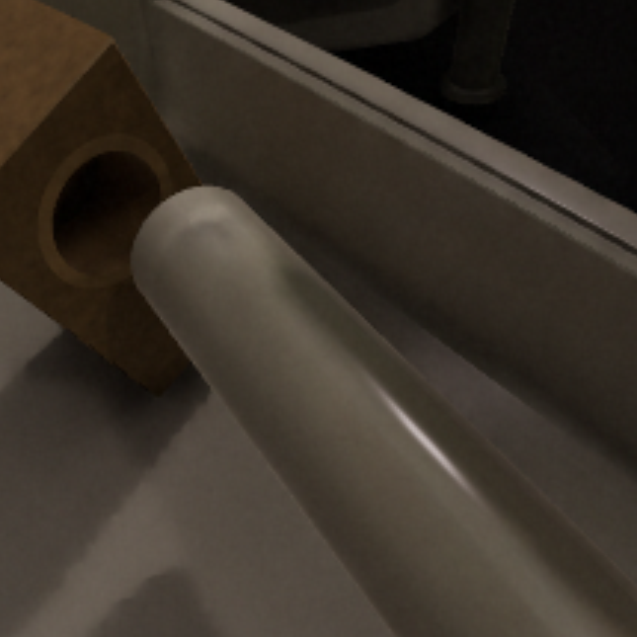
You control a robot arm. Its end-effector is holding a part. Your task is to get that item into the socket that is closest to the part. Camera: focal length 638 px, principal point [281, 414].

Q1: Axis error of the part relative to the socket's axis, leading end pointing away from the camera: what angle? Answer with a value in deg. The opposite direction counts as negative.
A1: 9
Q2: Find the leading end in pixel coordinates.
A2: [194, 249]
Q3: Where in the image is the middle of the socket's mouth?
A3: [110, 216]
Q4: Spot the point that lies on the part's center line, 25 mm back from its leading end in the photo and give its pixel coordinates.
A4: [259, 325]
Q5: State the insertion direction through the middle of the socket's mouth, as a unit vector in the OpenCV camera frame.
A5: [-0.72, -0.55, 0.43]
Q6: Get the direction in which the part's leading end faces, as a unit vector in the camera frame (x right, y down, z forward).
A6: [-0.53, -0.66, 0.53]
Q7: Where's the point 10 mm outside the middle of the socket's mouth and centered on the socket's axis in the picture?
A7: [139, 236]
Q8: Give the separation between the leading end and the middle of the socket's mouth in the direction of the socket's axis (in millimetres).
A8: 24
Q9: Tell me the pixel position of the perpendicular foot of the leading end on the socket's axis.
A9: [183, 266]
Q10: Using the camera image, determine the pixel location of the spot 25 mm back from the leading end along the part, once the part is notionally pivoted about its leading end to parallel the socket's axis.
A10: [286, 311]
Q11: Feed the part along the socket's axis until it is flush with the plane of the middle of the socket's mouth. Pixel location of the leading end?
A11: [120, 200]
